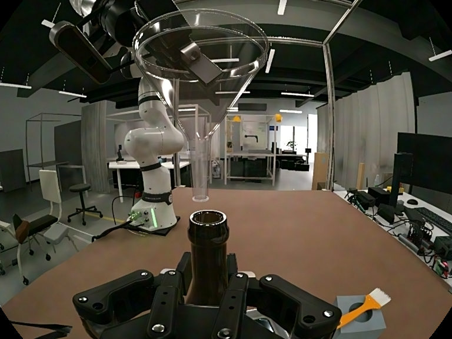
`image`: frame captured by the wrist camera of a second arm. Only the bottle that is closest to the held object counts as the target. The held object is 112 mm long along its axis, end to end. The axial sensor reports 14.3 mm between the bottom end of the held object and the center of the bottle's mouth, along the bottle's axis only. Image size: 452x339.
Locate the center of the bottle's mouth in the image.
(207,217)

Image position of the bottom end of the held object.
(200,199)

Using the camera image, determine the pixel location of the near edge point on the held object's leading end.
(200,202)

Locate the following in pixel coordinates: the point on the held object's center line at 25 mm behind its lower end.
(199,165)

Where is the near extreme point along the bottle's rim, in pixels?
(208,222)

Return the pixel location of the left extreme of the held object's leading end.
(192,199)

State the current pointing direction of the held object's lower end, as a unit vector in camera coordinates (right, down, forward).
[0.00, 0.99, 0.17]

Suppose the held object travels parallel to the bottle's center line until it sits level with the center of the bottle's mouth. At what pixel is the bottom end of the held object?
(201,217)

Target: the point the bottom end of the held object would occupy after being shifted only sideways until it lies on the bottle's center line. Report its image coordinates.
(207,199)

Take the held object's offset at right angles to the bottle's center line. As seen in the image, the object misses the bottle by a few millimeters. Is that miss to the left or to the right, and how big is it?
To the left, 5.0 mm

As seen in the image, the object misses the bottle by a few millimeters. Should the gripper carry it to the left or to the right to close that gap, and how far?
To the right, 5.0 mm

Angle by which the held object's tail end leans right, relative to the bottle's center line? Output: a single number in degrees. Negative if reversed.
-0.4
